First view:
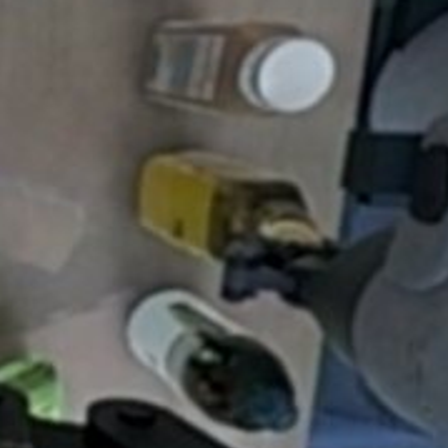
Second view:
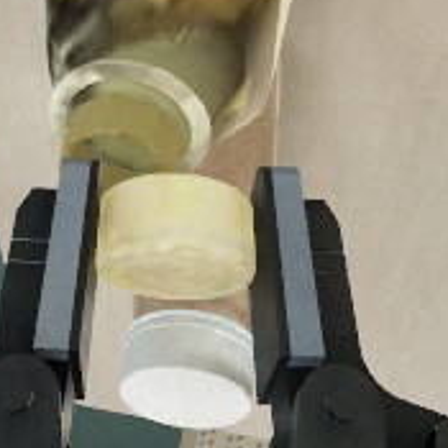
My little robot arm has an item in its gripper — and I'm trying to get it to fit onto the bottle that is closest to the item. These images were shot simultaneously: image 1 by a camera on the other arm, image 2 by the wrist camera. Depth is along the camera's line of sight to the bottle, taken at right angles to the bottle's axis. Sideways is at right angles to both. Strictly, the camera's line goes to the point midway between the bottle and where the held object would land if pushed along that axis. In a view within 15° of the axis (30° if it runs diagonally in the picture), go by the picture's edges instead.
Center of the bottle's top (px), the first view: [300, 241]
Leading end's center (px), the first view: [285, 245]
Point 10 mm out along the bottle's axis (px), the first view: [311, 245]
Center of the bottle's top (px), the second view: [115, 172]
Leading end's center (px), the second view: [175, 207]
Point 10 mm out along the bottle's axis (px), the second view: [103, 209]
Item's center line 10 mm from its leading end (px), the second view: [173, 255]
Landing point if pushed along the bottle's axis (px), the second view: [181, 181]
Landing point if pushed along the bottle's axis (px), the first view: [278, 242]
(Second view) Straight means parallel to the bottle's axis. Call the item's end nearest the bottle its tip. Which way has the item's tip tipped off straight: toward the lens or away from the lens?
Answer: Toward the lens, by 12°.
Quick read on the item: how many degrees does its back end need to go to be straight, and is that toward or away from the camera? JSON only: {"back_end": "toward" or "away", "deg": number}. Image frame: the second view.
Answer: {"back_end": "toward", "deg": 12}
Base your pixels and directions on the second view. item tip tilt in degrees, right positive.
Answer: -11
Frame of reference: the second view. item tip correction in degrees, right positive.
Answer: 11
